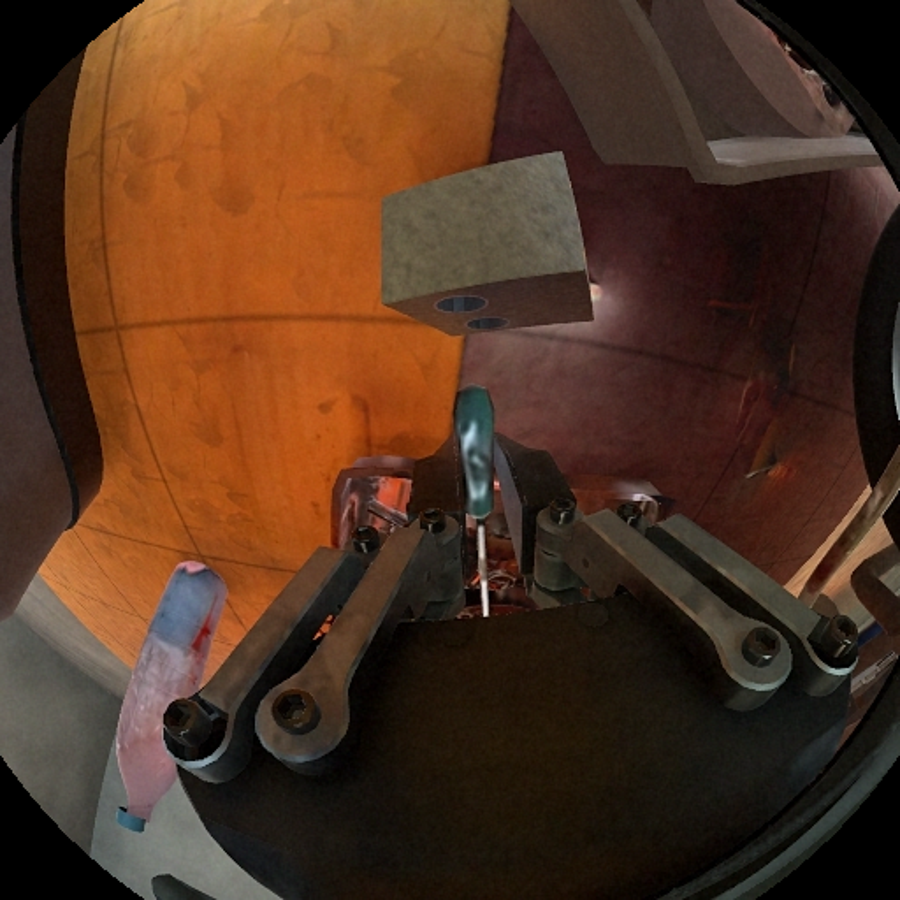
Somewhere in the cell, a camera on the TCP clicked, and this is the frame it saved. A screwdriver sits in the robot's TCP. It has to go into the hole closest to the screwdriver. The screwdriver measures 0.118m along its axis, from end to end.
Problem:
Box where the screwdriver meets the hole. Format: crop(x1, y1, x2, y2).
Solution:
crop(280, 260, 600, 580)
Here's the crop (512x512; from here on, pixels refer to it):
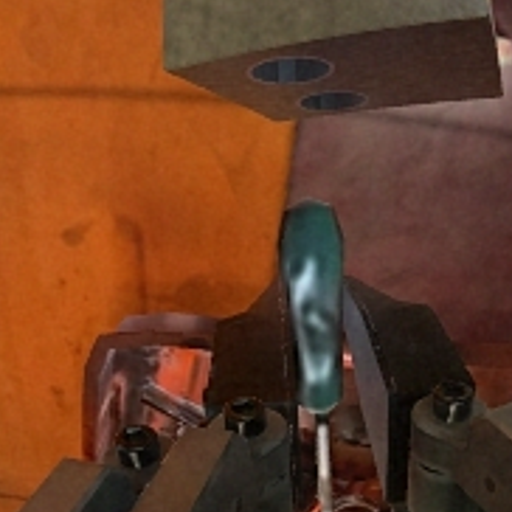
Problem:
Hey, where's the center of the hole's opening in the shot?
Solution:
[290, 71]
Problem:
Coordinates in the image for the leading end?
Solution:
[307, 196]
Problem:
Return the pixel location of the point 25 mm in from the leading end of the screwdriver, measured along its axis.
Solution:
[315, 309]
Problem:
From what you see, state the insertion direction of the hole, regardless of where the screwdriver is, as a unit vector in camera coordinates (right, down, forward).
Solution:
[-0.05, -1.00, -0.07]
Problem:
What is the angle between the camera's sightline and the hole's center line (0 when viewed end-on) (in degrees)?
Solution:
72
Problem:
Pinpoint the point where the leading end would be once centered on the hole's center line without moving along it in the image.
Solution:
[297, 194]
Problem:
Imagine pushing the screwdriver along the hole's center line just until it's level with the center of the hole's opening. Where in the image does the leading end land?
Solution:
[300, 75]
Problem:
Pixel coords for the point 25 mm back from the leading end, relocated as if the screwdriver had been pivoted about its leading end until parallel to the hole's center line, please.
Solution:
[313, 311]
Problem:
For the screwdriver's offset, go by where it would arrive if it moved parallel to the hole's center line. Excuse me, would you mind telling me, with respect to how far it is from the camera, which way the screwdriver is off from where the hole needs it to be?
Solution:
Too far from the camera
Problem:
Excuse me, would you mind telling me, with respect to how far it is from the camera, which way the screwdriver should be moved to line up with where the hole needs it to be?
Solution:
Nearer the camera
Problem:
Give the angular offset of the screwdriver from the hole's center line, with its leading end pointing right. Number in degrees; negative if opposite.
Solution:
-1
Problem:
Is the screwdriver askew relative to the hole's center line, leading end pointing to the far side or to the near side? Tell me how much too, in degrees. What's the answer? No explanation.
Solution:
5° to the near side
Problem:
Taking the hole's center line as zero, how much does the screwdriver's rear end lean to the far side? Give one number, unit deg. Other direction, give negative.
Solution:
5
